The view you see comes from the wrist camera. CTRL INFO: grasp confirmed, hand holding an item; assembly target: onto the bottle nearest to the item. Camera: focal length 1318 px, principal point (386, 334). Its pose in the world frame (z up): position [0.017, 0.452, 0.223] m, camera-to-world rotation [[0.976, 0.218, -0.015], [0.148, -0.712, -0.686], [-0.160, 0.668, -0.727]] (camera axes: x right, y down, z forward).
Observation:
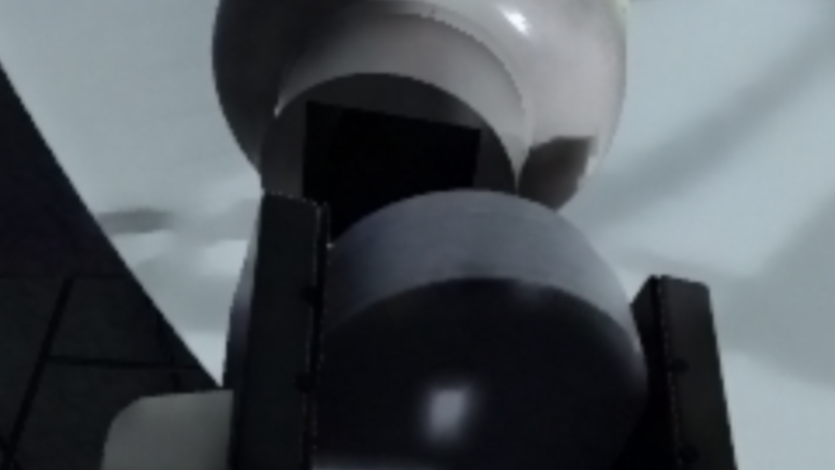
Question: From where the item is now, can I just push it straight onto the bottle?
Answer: Not yet. Swing the item's tail end 12 degrees left and 2 degrees away from the camera, pivoting on its leading end. Move the item 12 mm left and 5 mm toward the camera. Then guide it straight on.
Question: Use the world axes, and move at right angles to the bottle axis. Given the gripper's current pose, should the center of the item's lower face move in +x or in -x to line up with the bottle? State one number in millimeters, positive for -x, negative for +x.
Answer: 11
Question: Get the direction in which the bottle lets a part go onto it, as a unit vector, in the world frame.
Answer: [0.00, 0.00, -1.00]
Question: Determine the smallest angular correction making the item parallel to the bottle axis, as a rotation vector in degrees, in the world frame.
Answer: [2, -12, 0]
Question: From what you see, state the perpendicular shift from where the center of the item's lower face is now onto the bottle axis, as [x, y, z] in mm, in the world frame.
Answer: [-11.5, 5.6, 0.0]
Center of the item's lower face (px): (455, 315)
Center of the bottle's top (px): (386, 186)
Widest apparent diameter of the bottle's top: 261 px
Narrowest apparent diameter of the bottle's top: 208 px
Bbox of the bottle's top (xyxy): [258, 71, 517, 287]
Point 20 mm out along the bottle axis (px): (357, 291)
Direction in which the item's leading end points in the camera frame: [-0.05, -0.67, 0.74]
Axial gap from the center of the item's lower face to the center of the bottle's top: 14 mm
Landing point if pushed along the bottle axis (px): (469, 241)
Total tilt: 12 degrees
